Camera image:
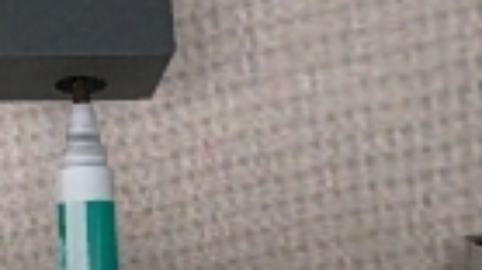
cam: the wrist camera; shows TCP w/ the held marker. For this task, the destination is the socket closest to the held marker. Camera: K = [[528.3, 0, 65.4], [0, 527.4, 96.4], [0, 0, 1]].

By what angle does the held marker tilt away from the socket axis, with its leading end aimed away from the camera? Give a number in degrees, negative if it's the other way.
-2
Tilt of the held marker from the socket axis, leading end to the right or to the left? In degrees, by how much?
Left, 1°
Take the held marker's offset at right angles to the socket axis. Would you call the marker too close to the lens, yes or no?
Yes
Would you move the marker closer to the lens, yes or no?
No
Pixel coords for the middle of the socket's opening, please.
(80, 85)
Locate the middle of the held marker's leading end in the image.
(80, 79)
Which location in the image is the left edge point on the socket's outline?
(54, 86)
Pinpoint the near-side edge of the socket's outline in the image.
(80, 76)
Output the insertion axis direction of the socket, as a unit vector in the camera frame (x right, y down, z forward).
[-0.02, -0.95, 0.31]
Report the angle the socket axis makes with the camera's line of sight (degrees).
71°
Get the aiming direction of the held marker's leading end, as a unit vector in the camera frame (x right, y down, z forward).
[-0.04, -0.96, 0.29]
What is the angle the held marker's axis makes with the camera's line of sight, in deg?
71°
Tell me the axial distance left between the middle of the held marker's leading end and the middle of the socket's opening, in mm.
2 mm
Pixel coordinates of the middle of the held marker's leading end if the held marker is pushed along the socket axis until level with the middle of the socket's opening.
(80, 73)
